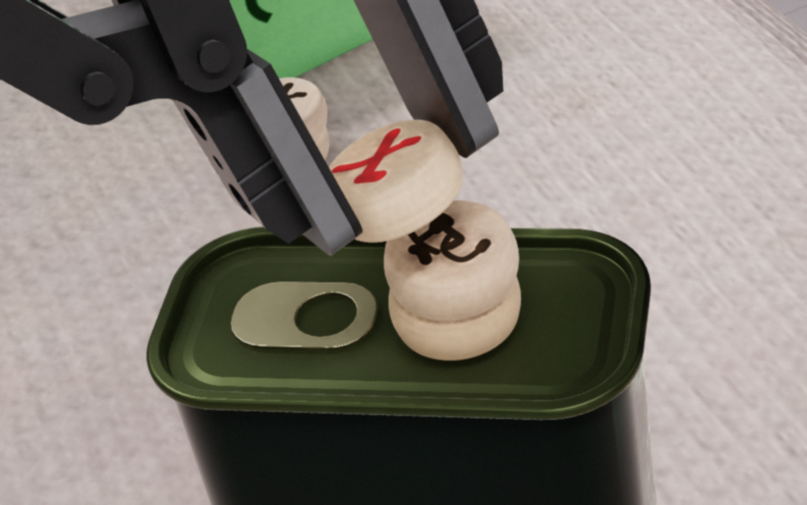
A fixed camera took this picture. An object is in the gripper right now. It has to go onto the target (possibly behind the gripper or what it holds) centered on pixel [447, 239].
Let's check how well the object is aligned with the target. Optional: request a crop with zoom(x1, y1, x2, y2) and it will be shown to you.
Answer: zoom(240, 10, 590, 360)
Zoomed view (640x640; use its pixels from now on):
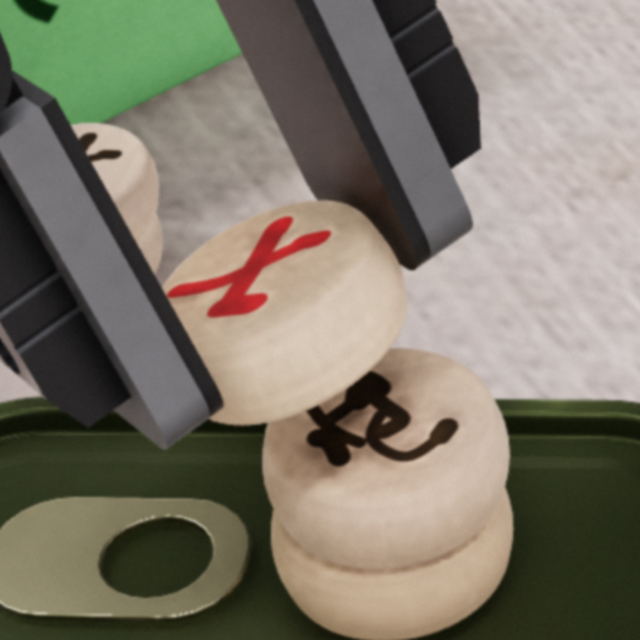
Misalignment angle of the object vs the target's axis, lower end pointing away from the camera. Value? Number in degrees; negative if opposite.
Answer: -10
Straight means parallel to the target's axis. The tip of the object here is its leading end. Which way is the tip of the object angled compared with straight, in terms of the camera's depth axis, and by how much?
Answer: Toward the camera, 10°
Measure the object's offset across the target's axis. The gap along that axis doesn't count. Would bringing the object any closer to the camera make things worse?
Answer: Yes
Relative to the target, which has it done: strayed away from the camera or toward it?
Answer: toward
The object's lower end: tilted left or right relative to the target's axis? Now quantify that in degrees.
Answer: right, 15°
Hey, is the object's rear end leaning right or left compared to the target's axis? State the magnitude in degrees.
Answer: left, 15°
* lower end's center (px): (300, 352)
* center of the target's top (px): (378, 419)
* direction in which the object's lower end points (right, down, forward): [0.42, 0.76, 0.50]
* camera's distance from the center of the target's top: 34.2 cm
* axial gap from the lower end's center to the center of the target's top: 13.0 mm
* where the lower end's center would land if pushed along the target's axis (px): (320, 450)
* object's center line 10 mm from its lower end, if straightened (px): (284, 272)
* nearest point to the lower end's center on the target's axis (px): (360, 320)
